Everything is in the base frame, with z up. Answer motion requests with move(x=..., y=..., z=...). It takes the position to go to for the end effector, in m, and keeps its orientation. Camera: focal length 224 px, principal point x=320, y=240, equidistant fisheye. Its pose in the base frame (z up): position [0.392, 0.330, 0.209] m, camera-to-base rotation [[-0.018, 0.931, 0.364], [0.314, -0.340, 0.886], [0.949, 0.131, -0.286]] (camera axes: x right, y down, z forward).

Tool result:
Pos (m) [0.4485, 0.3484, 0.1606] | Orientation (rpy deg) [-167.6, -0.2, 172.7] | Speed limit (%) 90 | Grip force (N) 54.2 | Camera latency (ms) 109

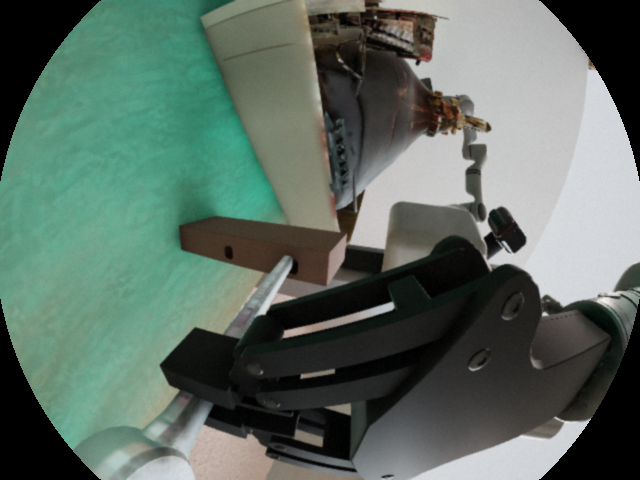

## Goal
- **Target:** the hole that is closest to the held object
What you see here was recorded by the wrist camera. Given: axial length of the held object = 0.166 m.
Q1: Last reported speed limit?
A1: 90%
